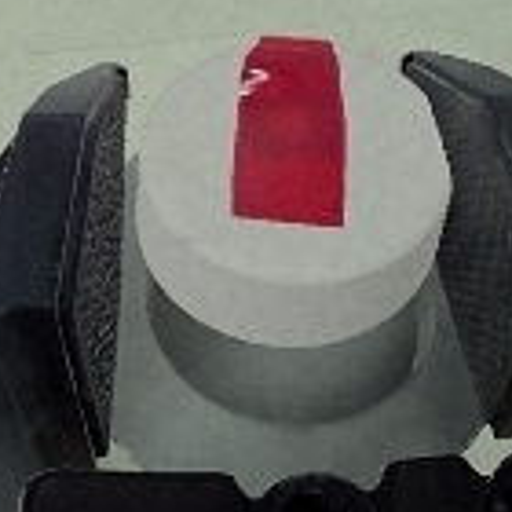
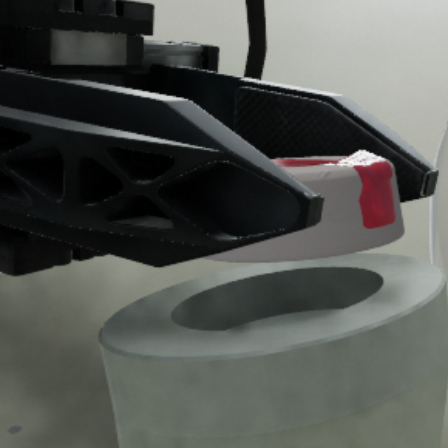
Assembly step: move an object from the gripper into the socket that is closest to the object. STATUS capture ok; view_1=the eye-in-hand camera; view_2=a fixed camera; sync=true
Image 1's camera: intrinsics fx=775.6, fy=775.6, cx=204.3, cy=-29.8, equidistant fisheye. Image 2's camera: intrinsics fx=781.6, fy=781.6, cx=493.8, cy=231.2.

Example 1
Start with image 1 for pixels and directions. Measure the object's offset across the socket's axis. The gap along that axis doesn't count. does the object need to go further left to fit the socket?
no
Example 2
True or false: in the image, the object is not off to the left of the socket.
False
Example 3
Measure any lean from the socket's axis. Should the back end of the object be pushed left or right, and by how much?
Right, 3°
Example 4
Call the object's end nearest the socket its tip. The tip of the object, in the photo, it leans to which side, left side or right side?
right
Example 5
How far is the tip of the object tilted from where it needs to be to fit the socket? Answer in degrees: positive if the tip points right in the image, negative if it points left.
+3°
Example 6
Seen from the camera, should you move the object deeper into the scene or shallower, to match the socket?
Shallower
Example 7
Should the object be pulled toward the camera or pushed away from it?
pulled
